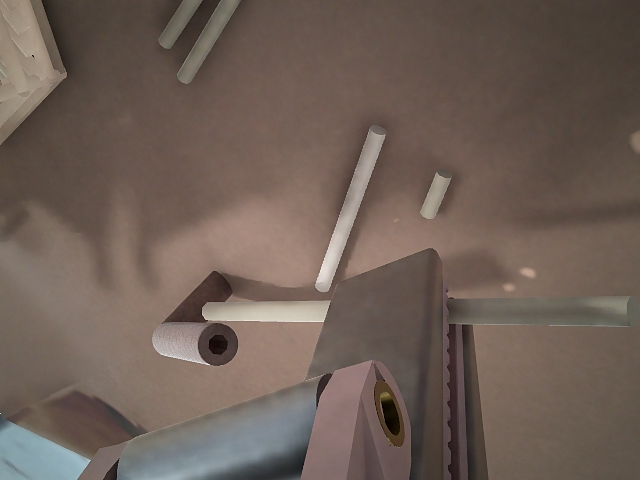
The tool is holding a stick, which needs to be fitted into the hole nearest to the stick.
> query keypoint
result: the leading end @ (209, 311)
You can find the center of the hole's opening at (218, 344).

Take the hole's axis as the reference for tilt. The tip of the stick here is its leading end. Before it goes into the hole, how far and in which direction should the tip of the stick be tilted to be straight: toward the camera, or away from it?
19.1° away from the camera
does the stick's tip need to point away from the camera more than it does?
yes
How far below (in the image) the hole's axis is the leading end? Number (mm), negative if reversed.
-8.2
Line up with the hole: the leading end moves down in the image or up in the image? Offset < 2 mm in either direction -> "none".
down
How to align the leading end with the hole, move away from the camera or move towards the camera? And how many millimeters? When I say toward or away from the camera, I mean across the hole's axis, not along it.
away, 5.9 mm
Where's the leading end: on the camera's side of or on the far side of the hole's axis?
camera's side
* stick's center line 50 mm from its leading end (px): (359, 311)
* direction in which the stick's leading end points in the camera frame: [-0.69, 0.07, 0.72]
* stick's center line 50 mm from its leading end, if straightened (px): (287, 309)
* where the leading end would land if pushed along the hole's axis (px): (198, 311)
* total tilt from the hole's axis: 19.1°
